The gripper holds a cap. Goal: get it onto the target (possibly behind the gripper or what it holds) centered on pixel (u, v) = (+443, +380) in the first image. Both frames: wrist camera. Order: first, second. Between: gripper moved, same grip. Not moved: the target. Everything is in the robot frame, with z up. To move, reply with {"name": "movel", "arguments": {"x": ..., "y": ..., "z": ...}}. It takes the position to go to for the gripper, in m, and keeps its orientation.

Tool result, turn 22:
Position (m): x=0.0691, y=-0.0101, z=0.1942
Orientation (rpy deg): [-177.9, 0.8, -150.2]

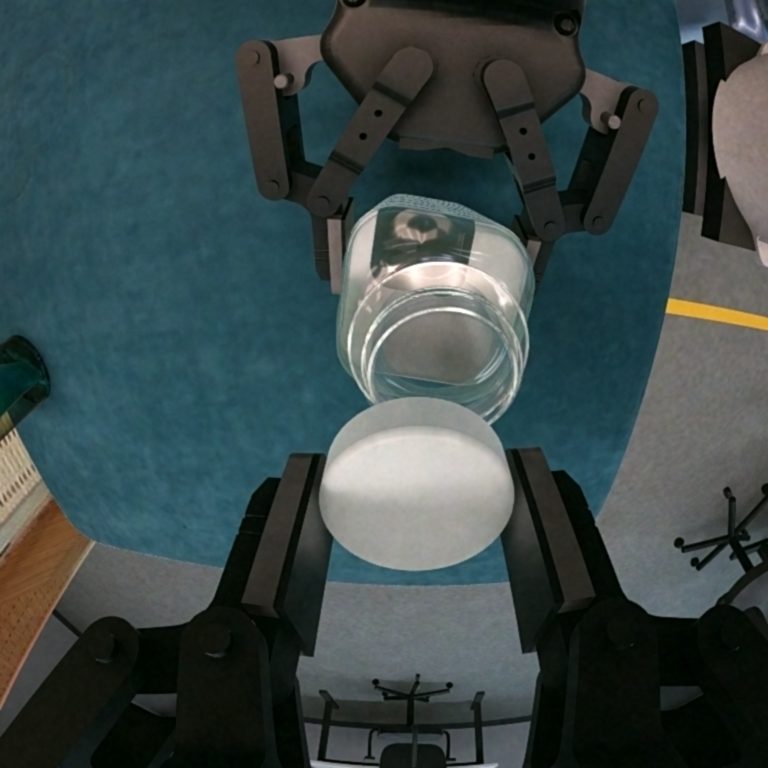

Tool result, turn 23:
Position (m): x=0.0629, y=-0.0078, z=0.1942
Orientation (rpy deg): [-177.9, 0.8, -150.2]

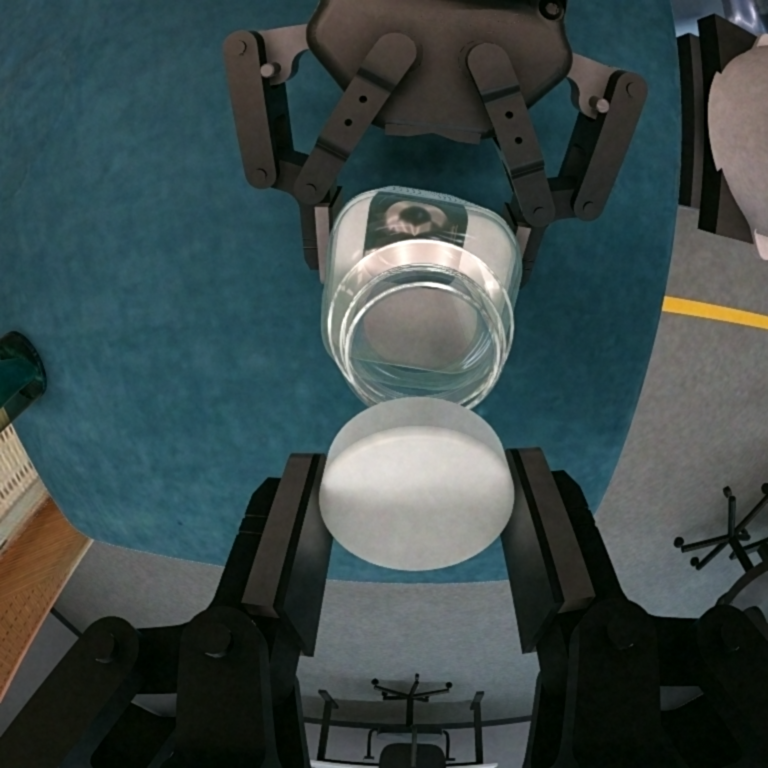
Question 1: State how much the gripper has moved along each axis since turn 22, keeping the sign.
x=-0.0062, y=0.0023, z=0.0000
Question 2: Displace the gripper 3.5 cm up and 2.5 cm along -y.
{"name": "movel", "arguments": {"x": 0.0629, "y": -0.0328, "z": 0.2292}}
